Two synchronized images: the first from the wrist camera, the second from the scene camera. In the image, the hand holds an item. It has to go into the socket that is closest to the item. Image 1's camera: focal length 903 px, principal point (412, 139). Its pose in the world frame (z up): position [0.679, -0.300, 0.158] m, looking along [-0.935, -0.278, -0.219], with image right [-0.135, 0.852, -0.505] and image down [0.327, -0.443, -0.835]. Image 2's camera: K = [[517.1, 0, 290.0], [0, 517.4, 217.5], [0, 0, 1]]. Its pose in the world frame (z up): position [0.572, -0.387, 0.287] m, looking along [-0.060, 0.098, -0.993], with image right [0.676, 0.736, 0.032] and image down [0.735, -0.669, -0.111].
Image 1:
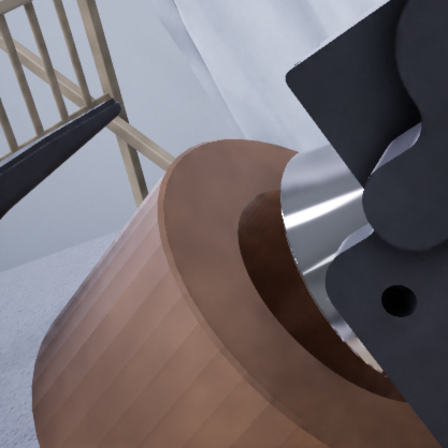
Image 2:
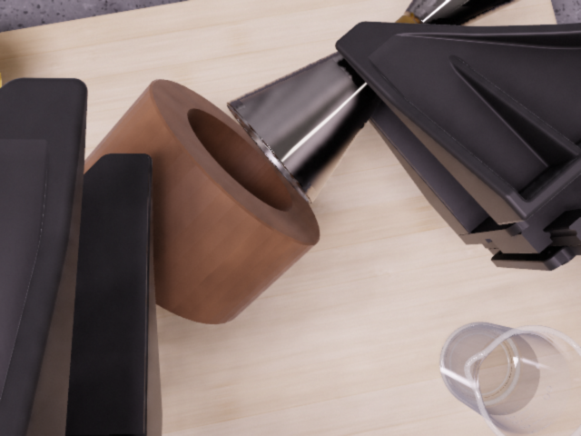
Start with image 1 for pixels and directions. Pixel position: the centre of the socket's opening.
(355, 288)
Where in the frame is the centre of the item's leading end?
(366, 264)
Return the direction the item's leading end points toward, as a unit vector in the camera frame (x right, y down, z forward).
[-0.79, 0.51, 0.33]
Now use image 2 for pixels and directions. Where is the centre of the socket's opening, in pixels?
(242, 159)
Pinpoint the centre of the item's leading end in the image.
(268, 154)
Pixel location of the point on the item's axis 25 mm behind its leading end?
(322, 108)
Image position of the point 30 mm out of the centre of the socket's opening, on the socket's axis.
(301, 98)
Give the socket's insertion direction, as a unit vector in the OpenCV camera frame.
[-0.70, 0.66, 0.27]
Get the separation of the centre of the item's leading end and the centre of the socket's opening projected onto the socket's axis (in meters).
0.0086
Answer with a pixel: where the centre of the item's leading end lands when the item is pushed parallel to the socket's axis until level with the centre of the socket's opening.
(251, 171)
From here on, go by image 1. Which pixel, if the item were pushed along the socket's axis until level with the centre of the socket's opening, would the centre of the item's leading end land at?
(338, 296)
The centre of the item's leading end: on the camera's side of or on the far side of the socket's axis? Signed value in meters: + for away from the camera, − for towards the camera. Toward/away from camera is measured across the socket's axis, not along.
-0.0063
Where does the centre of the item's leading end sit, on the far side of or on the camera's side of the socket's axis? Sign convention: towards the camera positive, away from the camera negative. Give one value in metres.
+0.0063
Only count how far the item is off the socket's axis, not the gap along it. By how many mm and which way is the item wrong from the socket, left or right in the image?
1.3 mm left
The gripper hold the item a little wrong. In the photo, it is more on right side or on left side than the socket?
Left side
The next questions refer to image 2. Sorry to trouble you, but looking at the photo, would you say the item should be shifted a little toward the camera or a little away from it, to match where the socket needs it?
away
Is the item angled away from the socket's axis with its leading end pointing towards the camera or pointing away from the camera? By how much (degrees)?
14.8° towards
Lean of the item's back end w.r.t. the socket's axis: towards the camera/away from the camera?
Away
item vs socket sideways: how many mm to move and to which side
5.4 mm, left
